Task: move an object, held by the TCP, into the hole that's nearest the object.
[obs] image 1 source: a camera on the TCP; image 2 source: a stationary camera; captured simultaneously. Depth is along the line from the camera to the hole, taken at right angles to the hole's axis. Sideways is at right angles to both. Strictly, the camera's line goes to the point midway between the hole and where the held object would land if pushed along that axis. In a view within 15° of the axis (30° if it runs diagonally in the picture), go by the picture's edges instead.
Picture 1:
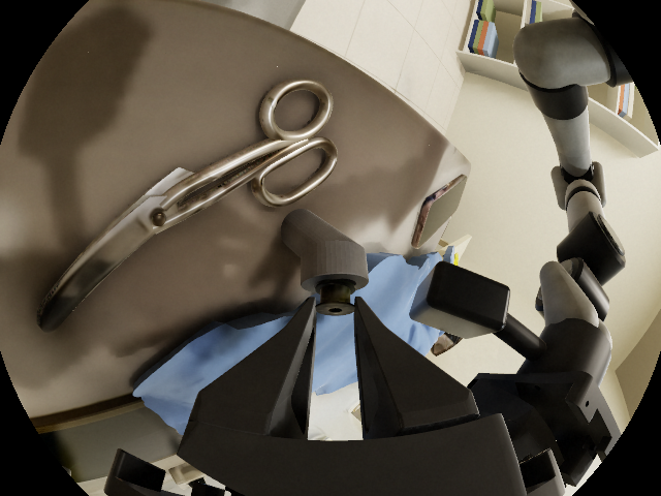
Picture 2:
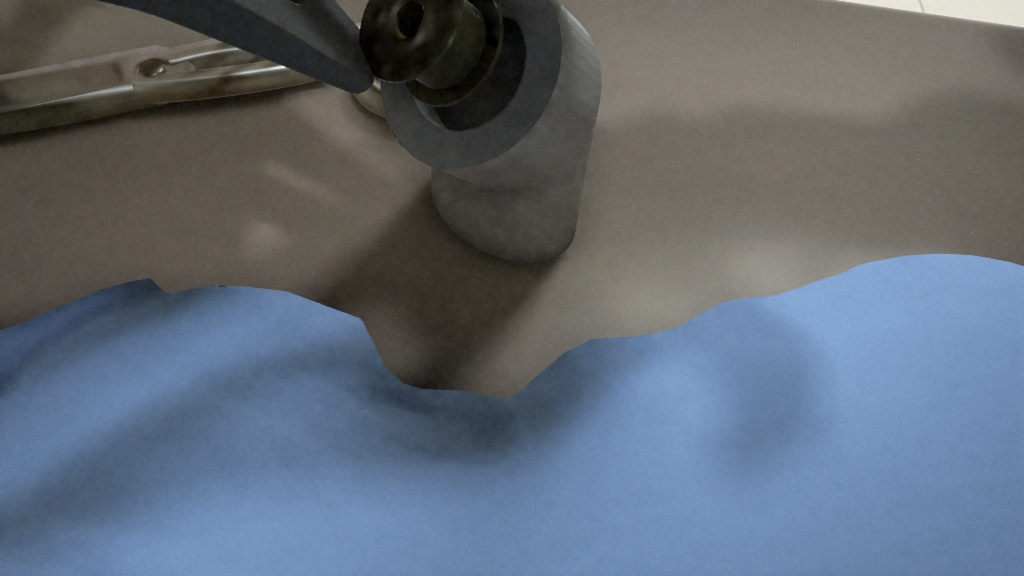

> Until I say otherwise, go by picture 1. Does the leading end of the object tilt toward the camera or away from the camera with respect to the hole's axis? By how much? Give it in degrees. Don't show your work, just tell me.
away, 7 deg

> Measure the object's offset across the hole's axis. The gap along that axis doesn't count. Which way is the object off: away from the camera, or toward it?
toward

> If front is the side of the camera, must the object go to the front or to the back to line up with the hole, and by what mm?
To the back, 2.6 mm.

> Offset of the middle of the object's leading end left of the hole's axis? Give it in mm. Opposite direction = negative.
-0.2

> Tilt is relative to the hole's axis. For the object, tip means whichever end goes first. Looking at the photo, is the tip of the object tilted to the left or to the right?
To the right.

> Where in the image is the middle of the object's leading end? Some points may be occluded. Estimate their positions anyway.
(335, 288)

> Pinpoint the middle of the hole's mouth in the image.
(334, 285)

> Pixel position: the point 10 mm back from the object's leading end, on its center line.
(335, 307)

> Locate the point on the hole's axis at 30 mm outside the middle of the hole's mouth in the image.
(337, 342)

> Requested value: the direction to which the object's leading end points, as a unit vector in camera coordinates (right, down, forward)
[0.01, -0.84, 0.55]

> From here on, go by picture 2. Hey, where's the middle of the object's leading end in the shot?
(452, 47)

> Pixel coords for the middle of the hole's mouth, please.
(466, 65)

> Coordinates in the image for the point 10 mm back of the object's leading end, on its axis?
(413, 22)

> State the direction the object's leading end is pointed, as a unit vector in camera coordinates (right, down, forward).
[0.54, 0.16, 0.82]

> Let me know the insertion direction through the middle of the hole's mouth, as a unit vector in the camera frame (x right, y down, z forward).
[0.45, 0.09, 0.89]

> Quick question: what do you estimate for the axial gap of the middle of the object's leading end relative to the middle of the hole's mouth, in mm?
2.5 mm

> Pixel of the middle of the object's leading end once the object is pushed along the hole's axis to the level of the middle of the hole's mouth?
(460, 53)

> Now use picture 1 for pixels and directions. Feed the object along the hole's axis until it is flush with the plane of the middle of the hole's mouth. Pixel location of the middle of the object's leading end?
(335, 283)

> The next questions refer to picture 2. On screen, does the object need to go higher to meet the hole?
No
